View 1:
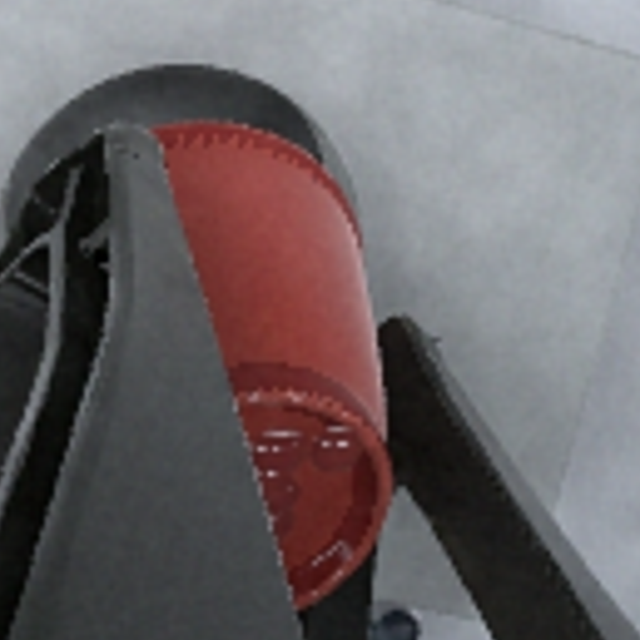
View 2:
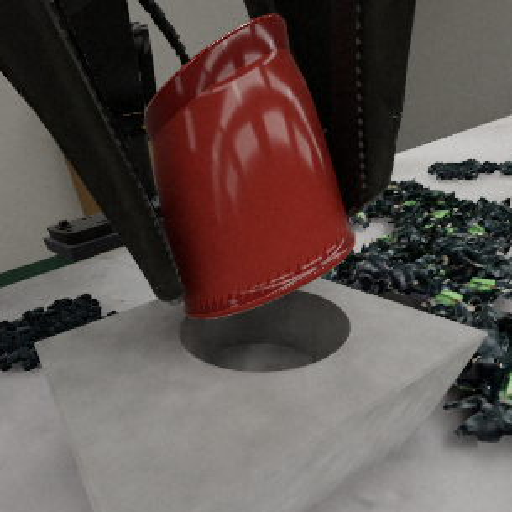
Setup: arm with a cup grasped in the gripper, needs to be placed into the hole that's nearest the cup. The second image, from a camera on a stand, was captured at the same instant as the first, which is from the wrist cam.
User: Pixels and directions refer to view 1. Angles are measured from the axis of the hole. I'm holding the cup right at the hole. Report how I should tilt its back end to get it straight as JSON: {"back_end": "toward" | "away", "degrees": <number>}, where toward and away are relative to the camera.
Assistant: {"back_end": "toward", "degrees": 19.0}
